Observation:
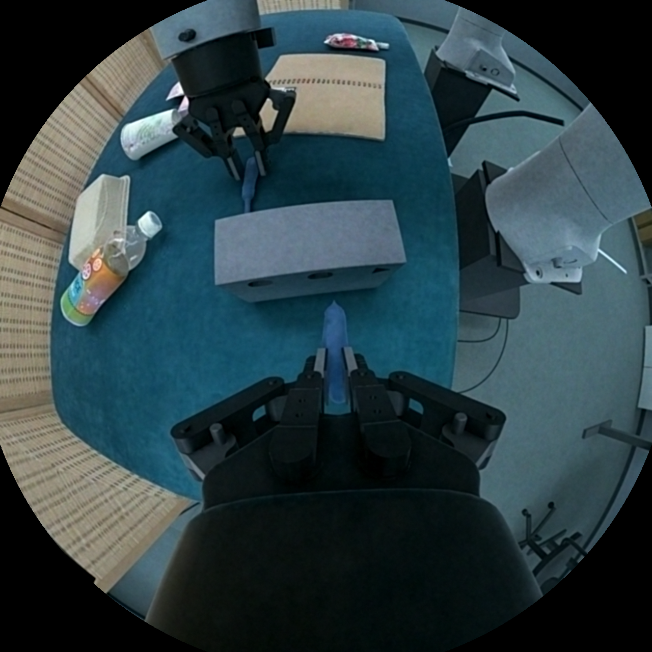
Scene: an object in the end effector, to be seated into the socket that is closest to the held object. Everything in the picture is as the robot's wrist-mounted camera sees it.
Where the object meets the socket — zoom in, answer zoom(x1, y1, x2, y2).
zoom(250, 230, 390, 370)
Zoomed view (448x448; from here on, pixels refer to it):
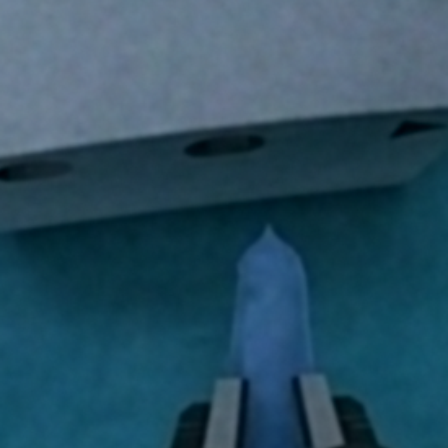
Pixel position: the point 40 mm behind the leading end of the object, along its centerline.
(271, 407)
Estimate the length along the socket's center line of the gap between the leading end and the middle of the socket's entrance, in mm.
18 mm
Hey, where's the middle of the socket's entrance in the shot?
(225, 146)
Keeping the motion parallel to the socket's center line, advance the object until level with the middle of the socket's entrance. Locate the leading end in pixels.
(258, 142)
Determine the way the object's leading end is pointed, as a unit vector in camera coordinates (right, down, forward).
[-0.01, -0.98, 0.19]
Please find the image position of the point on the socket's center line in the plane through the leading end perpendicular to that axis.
(235, 227)
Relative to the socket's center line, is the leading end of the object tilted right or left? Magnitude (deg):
Right, 6.0 deg
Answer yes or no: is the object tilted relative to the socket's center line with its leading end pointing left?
No
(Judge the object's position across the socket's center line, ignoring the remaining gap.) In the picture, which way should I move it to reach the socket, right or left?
left
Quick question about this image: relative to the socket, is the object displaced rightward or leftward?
It's displaced rightward.
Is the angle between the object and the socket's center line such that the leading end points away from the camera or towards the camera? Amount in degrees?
Away, 8.5 deg
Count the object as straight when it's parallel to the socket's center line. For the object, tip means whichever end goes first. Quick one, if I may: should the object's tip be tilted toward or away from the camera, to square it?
Toward
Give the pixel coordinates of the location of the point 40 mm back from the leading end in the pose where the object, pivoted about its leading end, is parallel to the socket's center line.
(291, 405)
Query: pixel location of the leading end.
(268, 223)
